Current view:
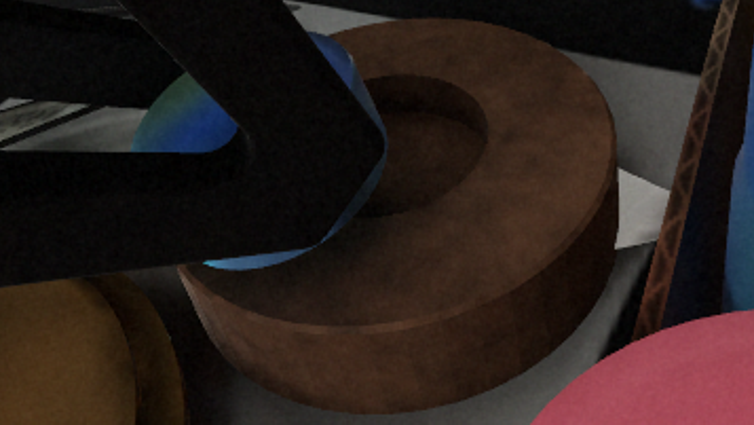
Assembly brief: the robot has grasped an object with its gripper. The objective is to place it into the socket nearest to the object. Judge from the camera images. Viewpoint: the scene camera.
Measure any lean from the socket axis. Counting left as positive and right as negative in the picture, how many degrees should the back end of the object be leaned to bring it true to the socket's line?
-9°
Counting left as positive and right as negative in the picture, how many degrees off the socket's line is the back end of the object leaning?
9°
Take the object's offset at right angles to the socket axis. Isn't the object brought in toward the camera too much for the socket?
Yes
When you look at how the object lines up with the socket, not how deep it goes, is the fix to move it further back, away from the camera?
Yes
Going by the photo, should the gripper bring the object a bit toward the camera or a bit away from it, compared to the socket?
A bit away from the camera, 7 mm.
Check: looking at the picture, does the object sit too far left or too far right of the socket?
Too far left
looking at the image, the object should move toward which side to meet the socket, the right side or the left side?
the right side
